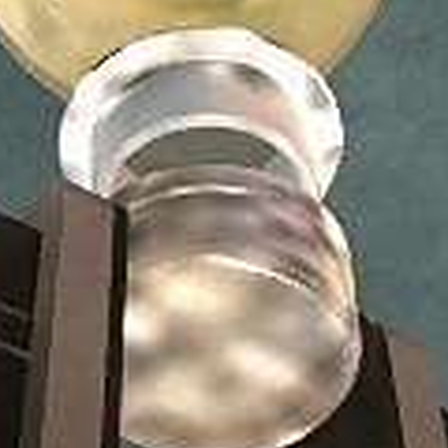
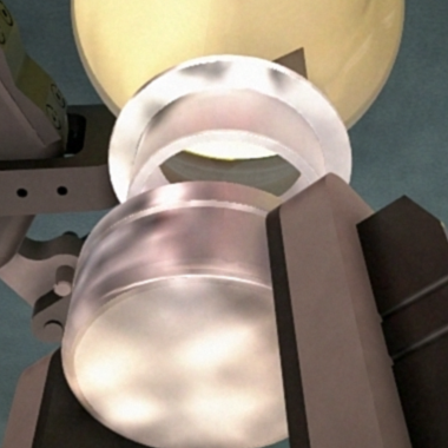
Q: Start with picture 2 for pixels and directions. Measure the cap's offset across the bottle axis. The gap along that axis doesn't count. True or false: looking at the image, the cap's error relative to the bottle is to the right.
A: False
